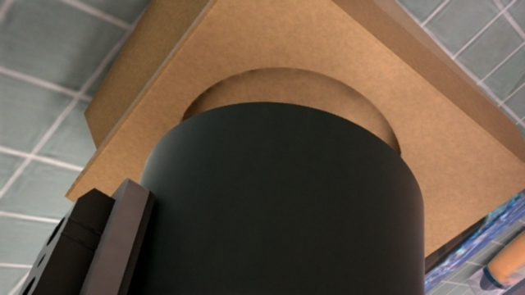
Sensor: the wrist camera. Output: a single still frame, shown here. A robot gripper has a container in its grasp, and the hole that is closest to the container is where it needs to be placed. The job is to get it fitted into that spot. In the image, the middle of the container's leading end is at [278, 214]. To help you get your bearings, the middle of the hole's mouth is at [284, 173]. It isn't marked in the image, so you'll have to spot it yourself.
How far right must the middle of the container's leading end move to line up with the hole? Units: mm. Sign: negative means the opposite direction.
-0.6
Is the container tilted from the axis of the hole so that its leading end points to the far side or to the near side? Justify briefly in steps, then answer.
If it were straight, the container would be seen about 40° from end-on
It's seen about 49° from end-on
Its back end leans 49 - 40 = 9° to the far side, so its leading end points to the near side
=> Near side
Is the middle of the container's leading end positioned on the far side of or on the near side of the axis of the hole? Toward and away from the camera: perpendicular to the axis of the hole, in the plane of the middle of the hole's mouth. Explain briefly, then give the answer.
Leading end at [278, 214], hole at [284, 173]
Gap along the axis ≈ 35.9 mm
Pushed straight in, it lands at [291, 144]
Its miss has a component of 29.8 px to the near side
Scale that way ≈ 2.49 px/mm
Offset = 29.8 / 2.49 = 12.0 mm
=> Near side
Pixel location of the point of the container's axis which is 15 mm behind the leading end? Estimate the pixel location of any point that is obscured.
[271, 258]
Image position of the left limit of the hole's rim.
[171, 152]
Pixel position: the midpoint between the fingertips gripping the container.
[262, 287]
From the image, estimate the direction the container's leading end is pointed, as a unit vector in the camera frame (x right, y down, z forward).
[0.15, -0.66, 0.74]
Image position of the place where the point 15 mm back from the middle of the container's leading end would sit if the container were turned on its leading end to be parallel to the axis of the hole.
[272, 252]
